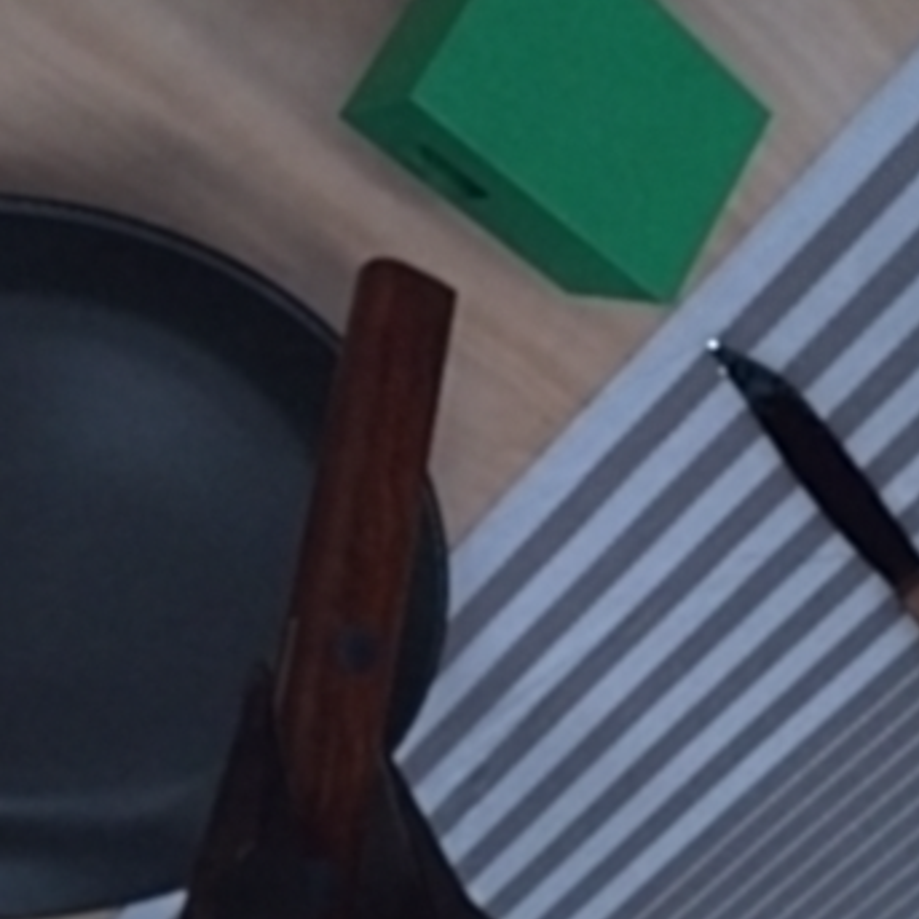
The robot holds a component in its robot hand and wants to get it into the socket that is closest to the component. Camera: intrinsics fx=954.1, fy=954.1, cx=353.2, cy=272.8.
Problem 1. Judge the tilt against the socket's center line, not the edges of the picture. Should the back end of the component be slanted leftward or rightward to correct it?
It should be slanted leftward.
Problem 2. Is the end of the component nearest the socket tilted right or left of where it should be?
left
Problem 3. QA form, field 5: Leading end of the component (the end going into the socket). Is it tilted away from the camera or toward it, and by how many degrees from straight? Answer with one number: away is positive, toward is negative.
24°
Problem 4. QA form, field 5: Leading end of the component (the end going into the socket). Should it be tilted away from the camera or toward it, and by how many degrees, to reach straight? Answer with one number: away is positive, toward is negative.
-24°
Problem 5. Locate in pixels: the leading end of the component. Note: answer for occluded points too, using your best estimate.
(405, 278)
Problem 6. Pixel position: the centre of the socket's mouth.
(439, 169)
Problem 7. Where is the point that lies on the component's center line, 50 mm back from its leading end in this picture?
(351, 568)
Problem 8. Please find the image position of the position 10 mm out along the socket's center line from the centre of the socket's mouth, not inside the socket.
(411, 218)
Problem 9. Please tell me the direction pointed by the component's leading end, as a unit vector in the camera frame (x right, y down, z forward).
[0.18, -0.82, 0.55]
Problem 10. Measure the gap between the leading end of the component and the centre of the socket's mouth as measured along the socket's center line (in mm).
19 mm
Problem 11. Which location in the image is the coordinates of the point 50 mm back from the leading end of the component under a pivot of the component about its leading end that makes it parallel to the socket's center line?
(250, 541)
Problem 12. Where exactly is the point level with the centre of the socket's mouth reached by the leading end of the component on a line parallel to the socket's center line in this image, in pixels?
(460, 184)
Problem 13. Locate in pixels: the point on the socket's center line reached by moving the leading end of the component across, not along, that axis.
(383, 263)
